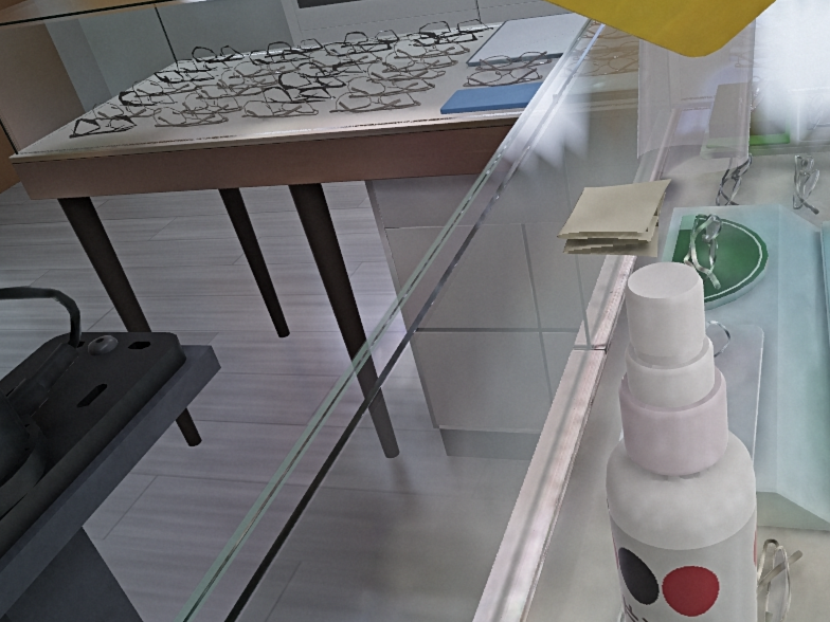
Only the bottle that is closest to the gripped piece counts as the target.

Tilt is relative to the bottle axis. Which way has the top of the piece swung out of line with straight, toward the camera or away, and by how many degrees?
Away from the camera, 7.0°
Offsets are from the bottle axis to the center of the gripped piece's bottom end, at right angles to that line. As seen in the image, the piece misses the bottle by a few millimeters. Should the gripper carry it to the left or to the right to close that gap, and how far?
To the left, 6 mm
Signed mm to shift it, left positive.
6 mm
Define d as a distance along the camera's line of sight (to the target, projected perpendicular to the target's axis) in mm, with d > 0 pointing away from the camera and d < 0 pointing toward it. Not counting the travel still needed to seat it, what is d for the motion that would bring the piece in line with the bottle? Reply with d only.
-2
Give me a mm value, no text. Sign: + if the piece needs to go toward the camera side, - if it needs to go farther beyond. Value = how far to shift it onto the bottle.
2
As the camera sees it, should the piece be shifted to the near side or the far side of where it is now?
the near side
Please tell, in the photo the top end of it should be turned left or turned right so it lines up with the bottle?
left
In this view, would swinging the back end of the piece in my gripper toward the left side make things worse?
No
